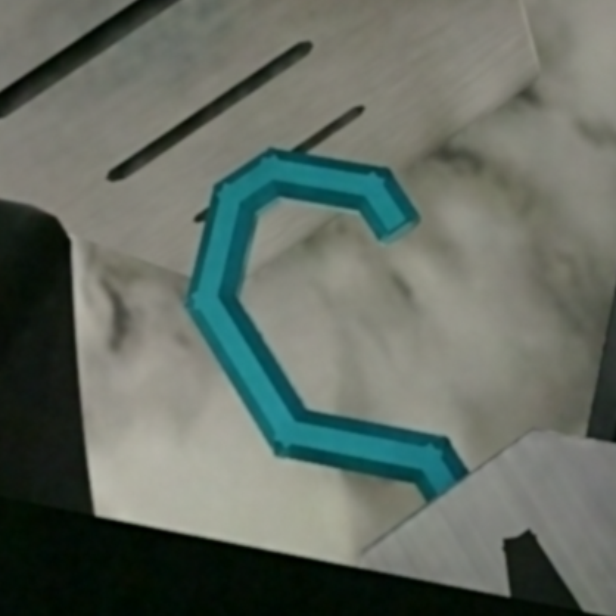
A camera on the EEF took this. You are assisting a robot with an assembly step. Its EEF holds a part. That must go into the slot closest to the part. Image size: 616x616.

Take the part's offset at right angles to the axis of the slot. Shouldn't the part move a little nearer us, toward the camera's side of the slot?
No
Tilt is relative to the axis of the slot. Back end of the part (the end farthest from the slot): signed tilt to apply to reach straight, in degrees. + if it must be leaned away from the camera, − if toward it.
3°
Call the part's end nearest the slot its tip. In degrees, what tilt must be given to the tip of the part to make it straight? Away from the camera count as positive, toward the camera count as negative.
-3°
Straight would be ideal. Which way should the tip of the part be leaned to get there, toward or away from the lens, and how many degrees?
Toward the lens, 3°
